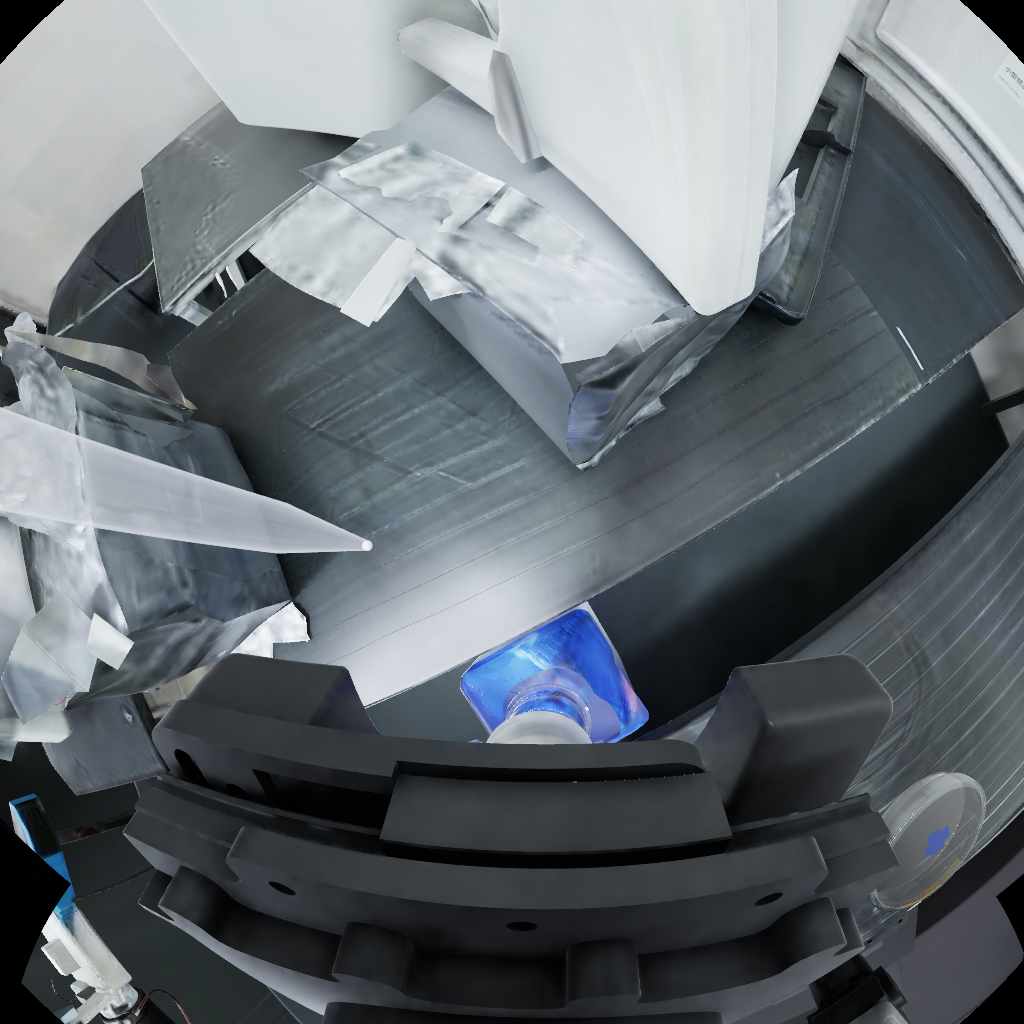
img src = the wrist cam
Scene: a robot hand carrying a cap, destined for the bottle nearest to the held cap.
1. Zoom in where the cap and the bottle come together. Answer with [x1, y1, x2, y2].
[450, 670, 610, 830]
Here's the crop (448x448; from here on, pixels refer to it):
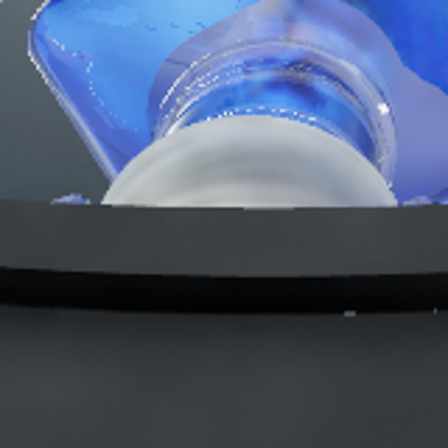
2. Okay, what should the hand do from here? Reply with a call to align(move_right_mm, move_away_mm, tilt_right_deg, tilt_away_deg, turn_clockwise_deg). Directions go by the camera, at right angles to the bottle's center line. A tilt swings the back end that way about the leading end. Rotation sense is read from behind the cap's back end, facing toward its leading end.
align(0.2, -0.2, -4, 1, 0)
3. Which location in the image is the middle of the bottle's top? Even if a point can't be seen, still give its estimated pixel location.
(257, 211)
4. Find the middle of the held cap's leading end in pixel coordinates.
(248, 255)
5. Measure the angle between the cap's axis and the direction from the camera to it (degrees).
26
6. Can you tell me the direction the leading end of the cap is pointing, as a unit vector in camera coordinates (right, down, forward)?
[0.06, 0.09, 0.99]
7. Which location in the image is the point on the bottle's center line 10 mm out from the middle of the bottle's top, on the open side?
(252, 241)
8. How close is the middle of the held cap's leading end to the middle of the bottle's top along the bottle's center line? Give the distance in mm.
14 mm
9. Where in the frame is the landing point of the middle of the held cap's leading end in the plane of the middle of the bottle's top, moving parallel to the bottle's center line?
(255, 213)
